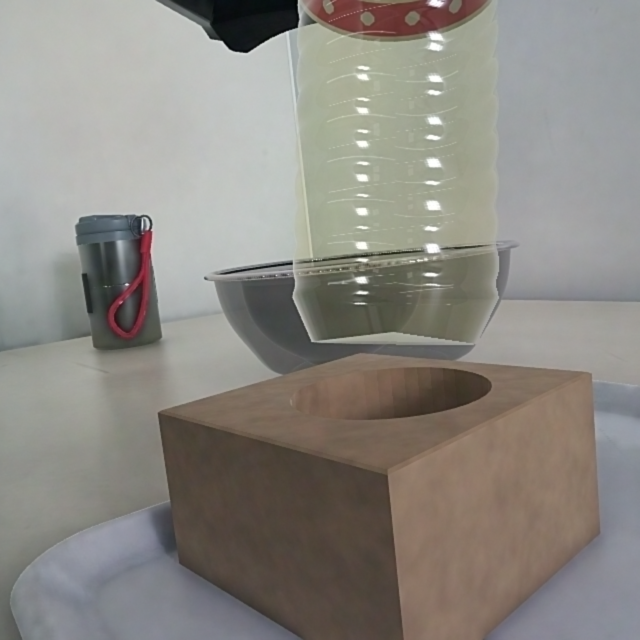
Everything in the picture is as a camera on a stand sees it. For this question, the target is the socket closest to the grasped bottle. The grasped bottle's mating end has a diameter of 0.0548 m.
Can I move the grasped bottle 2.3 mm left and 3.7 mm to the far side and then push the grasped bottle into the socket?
Not yet. Swing the grasped bottle's upper end 6° left and 11° to the near side, pivoting on its leading end. Then make that move, and push it straight in.
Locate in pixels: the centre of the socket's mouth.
(388, 389)
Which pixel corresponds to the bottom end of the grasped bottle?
(393, 343)
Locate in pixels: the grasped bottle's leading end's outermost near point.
(395, 341)
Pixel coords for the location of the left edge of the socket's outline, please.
(290, 397)
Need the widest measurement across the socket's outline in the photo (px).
202 px
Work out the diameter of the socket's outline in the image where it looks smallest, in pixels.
50 px
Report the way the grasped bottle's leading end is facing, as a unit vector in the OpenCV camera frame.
[-0.02, 1.00, -0.05]
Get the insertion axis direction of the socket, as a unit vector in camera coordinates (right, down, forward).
[0.11, 0.99, 0.12]
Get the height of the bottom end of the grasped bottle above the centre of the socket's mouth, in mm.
13.7 mm
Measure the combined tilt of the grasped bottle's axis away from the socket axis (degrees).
12°
